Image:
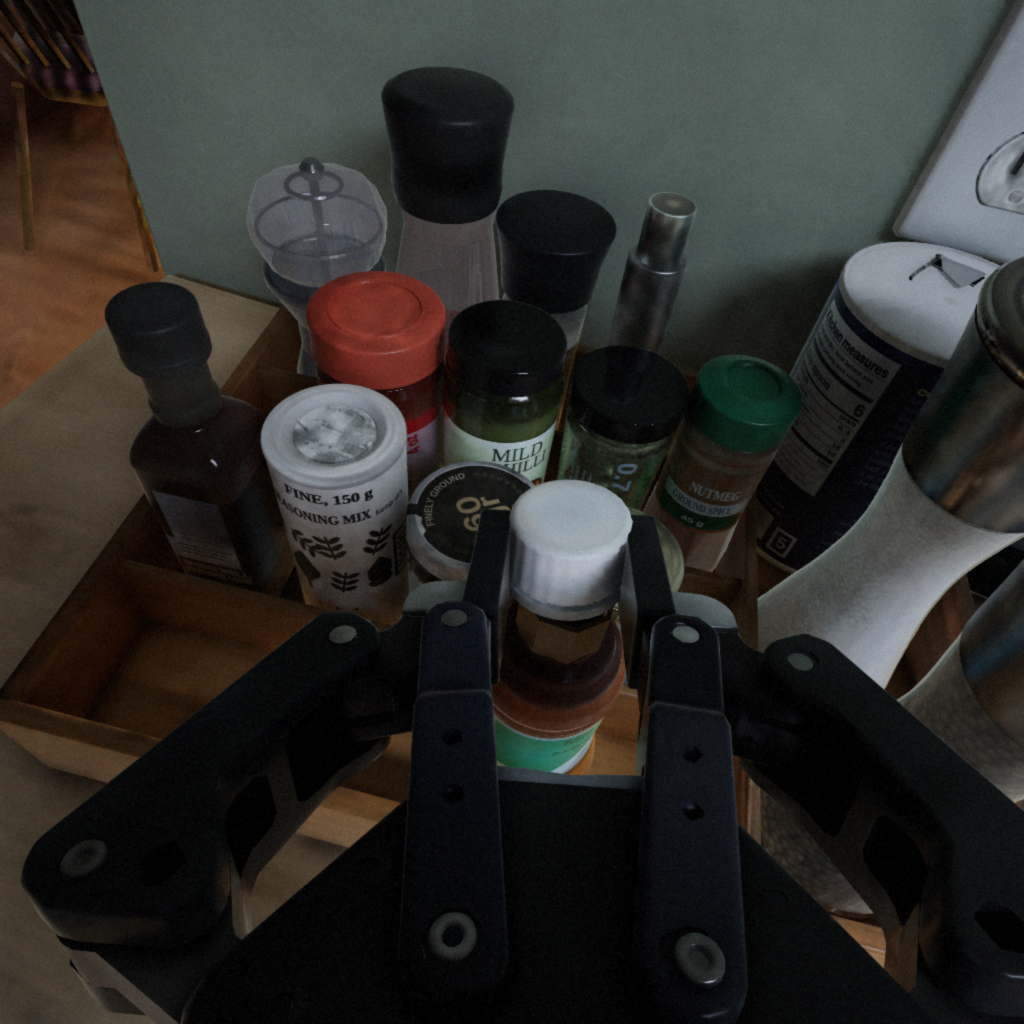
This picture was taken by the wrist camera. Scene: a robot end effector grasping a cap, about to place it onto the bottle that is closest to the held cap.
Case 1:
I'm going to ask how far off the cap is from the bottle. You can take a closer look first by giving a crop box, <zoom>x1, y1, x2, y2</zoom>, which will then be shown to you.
<zoom>450, 470, 660, 680</zoom>
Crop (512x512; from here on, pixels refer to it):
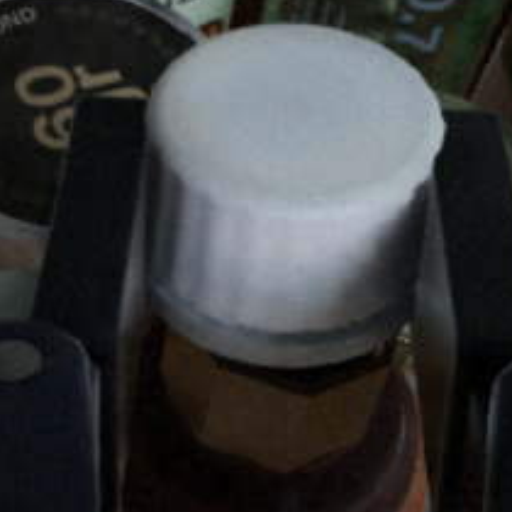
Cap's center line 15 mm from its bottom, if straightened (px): (305, 165)
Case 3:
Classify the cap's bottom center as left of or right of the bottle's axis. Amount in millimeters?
Left, 2.2 mm
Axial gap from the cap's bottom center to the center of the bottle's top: 5.8 mm
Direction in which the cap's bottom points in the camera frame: [-0.01, 0.76, 0.65]
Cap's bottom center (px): (281, 254)
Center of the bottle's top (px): (294, 288)
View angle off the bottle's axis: 34°
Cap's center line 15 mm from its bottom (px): (291, 142)
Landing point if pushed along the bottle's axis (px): (273, 285)
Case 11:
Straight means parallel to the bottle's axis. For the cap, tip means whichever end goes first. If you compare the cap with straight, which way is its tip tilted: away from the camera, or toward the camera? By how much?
Toward the camera, 10 degrees
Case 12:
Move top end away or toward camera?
toward
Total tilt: 12°
